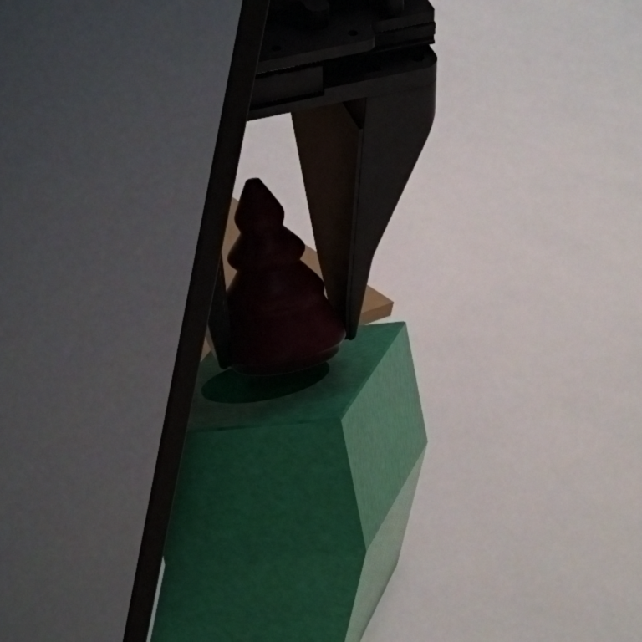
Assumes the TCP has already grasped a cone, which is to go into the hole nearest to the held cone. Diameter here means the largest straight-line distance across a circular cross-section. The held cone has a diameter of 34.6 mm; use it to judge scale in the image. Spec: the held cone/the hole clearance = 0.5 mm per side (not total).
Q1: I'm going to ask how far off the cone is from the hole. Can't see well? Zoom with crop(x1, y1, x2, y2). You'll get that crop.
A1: crop(110, 140, 460, 490)
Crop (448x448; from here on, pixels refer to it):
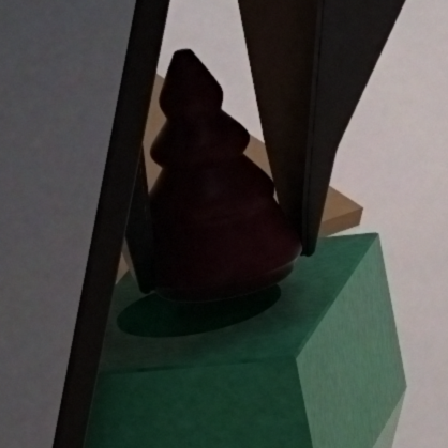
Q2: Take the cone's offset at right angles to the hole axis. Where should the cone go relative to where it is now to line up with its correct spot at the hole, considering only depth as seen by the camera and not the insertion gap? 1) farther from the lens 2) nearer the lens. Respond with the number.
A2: 1
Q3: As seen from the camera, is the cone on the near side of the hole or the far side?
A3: near
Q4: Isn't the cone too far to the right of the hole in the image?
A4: Yes
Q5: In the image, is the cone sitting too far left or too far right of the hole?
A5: Right
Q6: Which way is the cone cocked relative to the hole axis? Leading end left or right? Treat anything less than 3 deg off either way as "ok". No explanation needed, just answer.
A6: ok
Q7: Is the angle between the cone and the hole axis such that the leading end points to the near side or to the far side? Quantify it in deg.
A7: 4 deg to the near side
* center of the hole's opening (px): (198, 306)
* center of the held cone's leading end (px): (226, 286)
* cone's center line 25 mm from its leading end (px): (204, 172)
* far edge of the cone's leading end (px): (222, 270)
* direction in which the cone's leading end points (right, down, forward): [0.17, 0.96, 0.22]
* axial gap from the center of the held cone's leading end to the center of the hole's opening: 4.0 mm
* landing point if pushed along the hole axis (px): (229, 303)
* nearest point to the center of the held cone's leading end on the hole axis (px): (195, 288)
